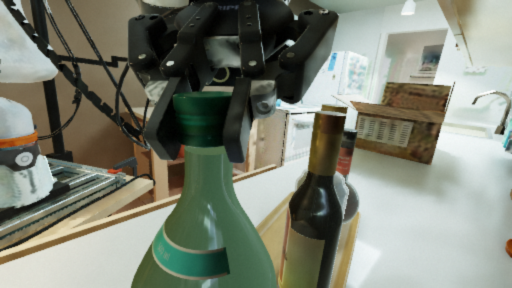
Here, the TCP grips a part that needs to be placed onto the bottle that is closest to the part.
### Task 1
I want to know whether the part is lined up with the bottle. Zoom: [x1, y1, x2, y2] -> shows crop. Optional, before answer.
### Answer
[170, 70, 270, 170]
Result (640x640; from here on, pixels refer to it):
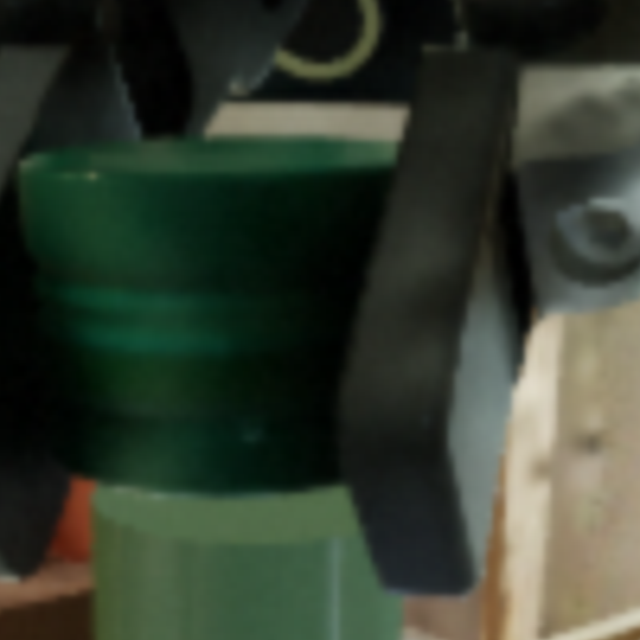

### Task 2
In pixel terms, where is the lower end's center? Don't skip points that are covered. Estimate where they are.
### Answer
[252, 442]

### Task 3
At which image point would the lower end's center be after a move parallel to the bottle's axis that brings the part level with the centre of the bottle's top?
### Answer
[251, 495]

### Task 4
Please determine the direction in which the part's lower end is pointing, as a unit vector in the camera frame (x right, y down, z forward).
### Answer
[0.00, 0.95, 0.30]

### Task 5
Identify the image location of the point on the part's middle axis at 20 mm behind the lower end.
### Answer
[235, 192]

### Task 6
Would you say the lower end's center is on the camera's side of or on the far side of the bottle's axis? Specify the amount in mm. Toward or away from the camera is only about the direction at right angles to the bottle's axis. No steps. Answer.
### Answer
Camera's side, 0.3 mm

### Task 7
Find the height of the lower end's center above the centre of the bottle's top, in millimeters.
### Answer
4.4 mm

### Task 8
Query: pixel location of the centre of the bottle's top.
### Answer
[252, 494]

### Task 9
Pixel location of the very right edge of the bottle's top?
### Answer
[407, 495]

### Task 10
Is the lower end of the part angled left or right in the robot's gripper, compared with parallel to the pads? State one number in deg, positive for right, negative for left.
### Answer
0

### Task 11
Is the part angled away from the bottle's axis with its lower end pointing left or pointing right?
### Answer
Right

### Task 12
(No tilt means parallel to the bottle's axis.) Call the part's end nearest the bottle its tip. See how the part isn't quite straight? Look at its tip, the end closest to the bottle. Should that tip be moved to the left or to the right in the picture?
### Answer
Left

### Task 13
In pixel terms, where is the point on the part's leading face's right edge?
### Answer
[443, 432]
